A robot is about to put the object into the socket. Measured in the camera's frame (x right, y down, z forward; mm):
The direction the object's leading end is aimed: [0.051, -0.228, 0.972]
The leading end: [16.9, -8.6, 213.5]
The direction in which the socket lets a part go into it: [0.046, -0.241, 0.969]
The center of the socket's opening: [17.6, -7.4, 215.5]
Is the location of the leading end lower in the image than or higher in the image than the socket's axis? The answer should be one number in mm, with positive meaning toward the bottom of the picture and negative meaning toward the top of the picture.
-1.7

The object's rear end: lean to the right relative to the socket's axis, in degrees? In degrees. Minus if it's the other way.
-0.2

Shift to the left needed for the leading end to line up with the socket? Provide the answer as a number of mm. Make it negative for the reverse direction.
-0.6

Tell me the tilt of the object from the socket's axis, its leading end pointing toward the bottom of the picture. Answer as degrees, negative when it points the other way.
0.7
